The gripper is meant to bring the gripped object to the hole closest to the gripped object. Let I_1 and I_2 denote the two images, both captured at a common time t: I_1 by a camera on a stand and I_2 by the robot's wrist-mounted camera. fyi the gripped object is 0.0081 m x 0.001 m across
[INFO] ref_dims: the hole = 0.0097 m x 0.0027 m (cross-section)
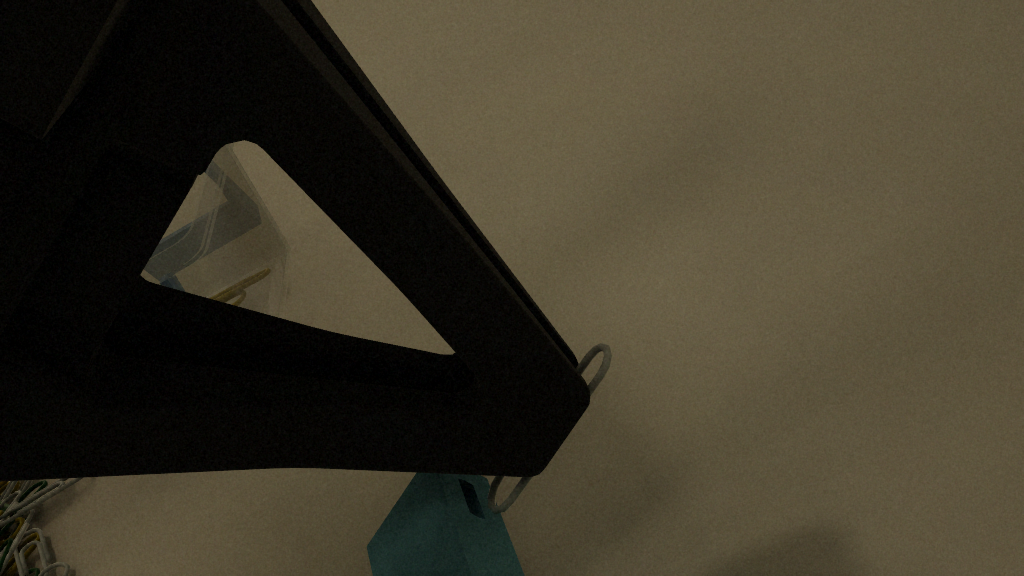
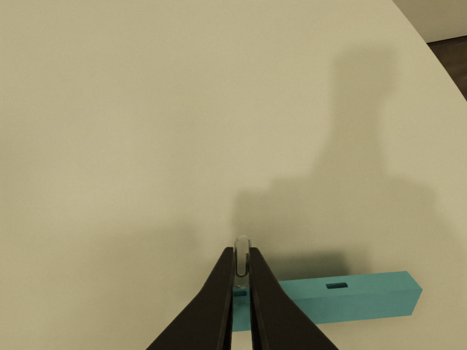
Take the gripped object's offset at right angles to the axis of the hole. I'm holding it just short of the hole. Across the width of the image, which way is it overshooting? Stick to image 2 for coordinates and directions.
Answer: To the right.

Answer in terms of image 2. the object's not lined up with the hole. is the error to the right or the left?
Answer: to the right

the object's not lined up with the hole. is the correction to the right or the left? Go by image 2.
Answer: to the left

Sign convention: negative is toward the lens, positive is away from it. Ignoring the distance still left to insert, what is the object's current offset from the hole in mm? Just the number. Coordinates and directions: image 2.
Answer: 2

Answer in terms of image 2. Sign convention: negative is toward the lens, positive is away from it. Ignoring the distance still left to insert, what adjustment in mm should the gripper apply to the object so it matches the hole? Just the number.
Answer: -2

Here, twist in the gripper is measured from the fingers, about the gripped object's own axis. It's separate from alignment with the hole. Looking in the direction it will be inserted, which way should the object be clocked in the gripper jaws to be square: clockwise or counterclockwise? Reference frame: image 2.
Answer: Clockwise

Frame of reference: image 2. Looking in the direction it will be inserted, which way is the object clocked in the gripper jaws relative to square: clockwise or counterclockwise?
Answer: Counterclockwise
